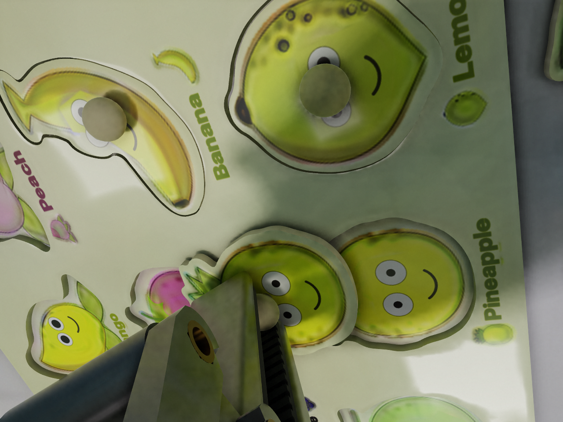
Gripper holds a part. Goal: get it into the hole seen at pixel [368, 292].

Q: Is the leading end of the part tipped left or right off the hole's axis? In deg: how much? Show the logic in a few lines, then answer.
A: Leading end at (266, 295)
10 mm back along its center line: (257, 313)
If it were straight, that would be at (258, 314)
The difference has a component of 0.9 px left
At about 3.04 px/mm, that's 0.9 / 3.04 = 0.3 mm
Its back end leans asin(0.3 / 10) = 2° that way, so its leading end points right
=> 2° right

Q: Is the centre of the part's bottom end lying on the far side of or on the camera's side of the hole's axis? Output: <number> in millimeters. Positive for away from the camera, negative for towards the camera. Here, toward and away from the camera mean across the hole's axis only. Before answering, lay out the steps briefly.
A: Leading end at (266, 295), hole at (368, 292)
Gap along the axis ≈ 1.9 mm
Pushed straight in, it lands at (267, 291)
Its miss has a component of 22.5 px away from the camera
Scale that way ≈ 2.35 px/mm
Offset = 22.5 / 2.35 = 9.6 mm
=> 9.6

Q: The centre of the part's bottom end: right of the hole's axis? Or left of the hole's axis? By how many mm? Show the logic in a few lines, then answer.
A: Leading end at (266, 295), hole at (368, 292)
Gap along the axis ≈ 1.9 mm
Pushed straight in, it lands at (267, 291)
Its miss has a component of 99.0 px left
Scale that way ≈ 2.95 px/mm
Offset = 99.0 / 2.95 = 33.6 mm
=> 33.6 mm left

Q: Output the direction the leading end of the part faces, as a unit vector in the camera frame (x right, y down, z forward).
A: [0.24, -0.42, 0.88]

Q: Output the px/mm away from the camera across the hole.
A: 2.5

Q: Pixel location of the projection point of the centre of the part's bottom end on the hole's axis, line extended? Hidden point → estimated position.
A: (368, 296)

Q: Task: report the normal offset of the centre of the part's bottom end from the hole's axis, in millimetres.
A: 34.9
